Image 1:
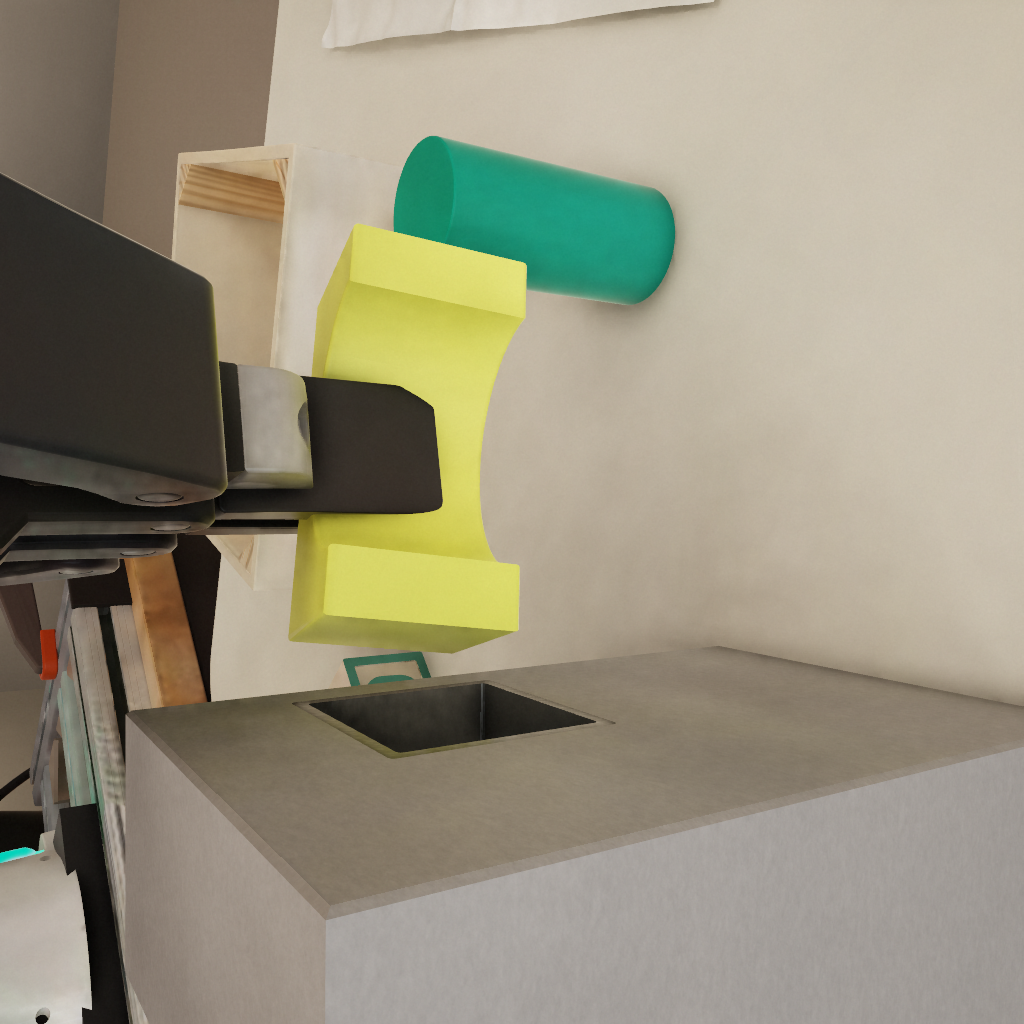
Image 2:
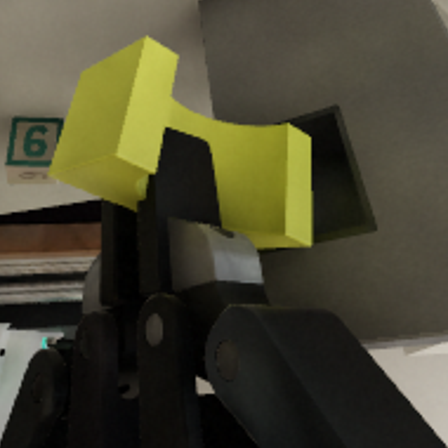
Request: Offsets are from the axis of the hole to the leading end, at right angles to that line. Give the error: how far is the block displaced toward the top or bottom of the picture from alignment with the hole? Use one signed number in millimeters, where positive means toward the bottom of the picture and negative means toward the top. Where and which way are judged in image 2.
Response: +8 mm
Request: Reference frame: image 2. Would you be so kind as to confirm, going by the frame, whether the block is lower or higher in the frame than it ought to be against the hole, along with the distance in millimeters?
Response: Lower, 8 mm
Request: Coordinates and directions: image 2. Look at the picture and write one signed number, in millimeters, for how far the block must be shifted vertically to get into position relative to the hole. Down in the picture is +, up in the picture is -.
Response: -8 mm
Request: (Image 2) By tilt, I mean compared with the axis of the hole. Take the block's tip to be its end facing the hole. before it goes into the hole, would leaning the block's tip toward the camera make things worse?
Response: yes
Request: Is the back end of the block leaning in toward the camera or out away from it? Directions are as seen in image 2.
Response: away
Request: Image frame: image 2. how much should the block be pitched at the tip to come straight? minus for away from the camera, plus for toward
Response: -17°
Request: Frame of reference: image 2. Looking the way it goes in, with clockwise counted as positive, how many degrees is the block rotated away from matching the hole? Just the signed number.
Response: +11
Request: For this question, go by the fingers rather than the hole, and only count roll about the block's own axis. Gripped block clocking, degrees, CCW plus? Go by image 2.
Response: -11°
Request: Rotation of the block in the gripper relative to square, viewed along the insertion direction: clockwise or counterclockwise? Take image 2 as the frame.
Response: Clockwise
